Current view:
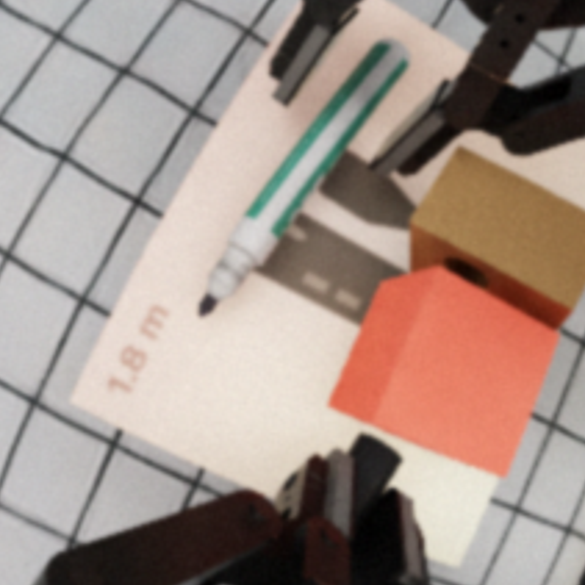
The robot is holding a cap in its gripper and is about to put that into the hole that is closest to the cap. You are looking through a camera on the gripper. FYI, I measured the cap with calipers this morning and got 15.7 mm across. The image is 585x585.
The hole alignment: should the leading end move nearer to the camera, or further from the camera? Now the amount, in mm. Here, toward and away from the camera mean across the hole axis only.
Hard to tell from this view: probably between 0.0 mm and 11.0 mm further. I'd look again from closer, or from another side.
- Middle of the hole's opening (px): (466, 272)
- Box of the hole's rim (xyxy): [443, 256, 489, 288]
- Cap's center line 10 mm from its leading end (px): (363, 474)
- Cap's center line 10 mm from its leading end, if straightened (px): (363, 474)
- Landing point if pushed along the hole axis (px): (480, 279)
